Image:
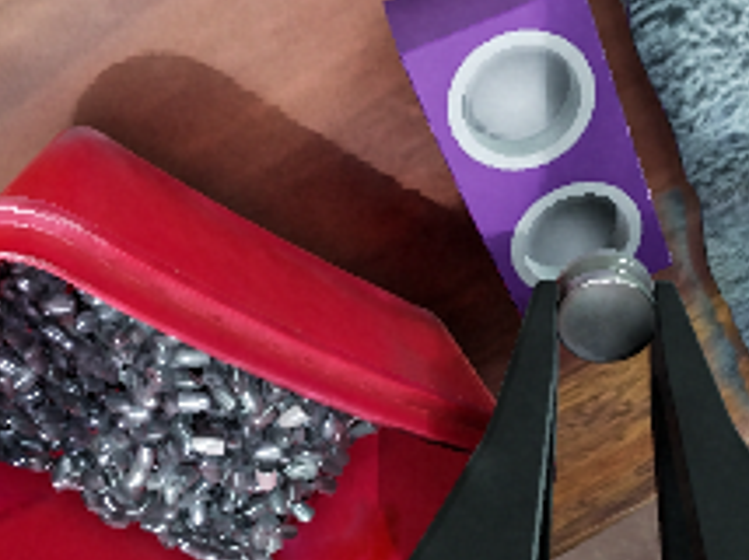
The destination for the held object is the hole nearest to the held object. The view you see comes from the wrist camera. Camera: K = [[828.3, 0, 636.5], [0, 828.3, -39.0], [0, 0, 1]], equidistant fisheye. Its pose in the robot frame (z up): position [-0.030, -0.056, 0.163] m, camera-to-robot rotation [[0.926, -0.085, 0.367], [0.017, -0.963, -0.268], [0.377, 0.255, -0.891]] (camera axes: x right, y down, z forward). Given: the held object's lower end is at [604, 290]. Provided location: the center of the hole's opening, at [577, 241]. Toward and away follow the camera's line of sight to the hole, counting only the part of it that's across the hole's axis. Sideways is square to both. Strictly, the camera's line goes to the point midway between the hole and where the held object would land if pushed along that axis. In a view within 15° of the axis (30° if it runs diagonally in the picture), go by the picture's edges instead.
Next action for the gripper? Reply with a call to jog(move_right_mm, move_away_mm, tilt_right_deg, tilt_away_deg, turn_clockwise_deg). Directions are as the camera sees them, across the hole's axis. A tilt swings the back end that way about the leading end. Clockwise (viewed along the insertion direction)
jog(0.5, -0.3, 13, 16, 0)
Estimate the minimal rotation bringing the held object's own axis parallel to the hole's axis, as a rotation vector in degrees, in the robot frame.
[9, 19, 0]
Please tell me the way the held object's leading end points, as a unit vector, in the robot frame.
[0.32, -0.16, -0.93]
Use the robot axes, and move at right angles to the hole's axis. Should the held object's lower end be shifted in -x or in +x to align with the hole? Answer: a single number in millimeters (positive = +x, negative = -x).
0.4
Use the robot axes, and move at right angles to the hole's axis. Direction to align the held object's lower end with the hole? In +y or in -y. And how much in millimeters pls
0.4 mm +y
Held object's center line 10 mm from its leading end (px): [605, 320]
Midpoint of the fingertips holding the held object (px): [604, 295]
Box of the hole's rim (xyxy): [524, 193, 629, 285]
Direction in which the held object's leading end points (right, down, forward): [-0.06, -0.11, 0.99]
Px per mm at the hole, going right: 5.3
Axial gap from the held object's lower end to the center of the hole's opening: 15.4 mm
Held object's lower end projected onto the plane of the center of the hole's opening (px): [576, 243]
